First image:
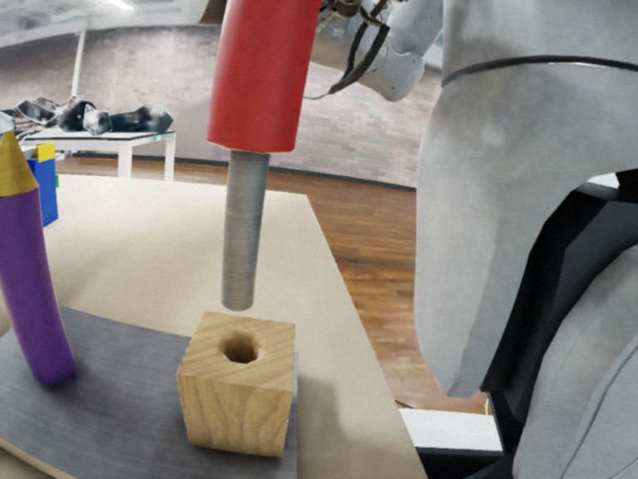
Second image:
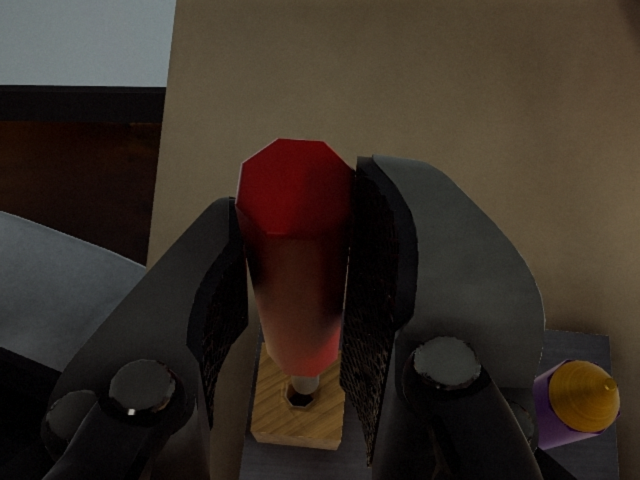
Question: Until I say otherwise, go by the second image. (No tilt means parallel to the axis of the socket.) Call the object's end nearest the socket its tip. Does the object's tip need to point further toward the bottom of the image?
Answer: No
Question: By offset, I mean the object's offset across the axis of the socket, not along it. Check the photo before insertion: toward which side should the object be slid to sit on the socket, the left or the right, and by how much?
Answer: The left, 1.8 mm
